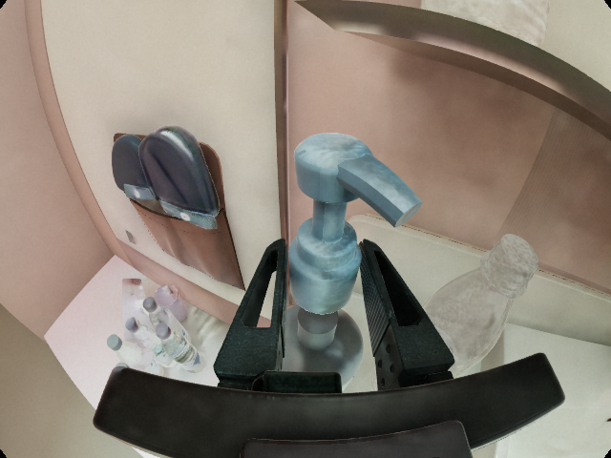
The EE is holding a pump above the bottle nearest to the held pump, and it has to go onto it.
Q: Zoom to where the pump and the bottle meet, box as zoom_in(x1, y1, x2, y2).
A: zoom_in(160, 110, 410, 360)
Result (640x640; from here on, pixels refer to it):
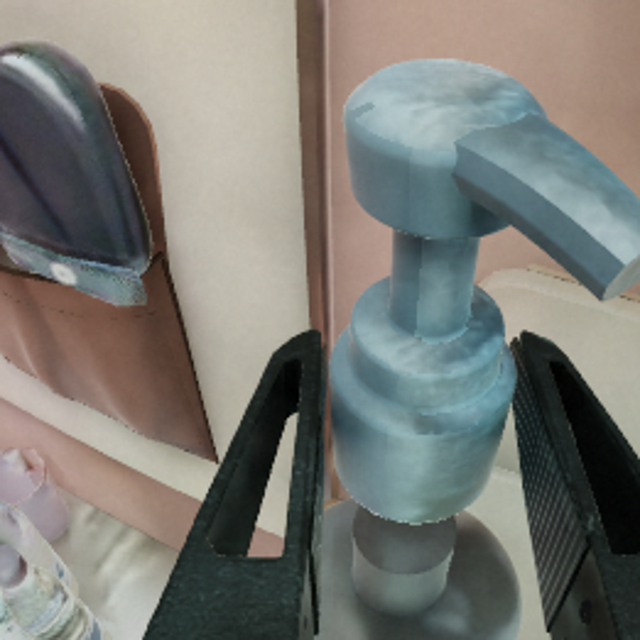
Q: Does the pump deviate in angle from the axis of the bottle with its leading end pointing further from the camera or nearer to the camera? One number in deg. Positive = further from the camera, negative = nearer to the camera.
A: -0.3
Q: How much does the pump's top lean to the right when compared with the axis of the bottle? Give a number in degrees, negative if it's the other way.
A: -0.2
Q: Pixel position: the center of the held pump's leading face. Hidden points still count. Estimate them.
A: [413, 455]
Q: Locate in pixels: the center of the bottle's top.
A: [405, 528]
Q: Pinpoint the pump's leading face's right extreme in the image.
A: [493, 463]
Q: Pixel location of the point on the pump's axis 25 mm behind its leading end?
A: [423, 365]
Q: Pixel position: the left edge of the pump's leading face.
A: [334, 446]
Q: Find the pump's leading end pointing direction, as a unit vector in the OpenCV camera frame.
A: [-0.02, 0.74, 0.68]
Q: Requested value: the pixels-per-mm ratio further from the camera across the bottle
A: 3.8
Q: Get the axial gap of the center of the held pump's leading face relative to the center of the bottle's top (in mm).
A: 32.2
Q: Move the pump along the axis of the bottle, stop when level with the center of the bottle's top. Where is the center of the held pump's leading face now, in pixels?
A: [404, 534]
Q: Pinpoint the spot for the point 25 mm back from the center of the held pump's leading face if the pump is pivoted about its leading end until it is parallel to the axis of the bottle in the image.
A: [424, 366]
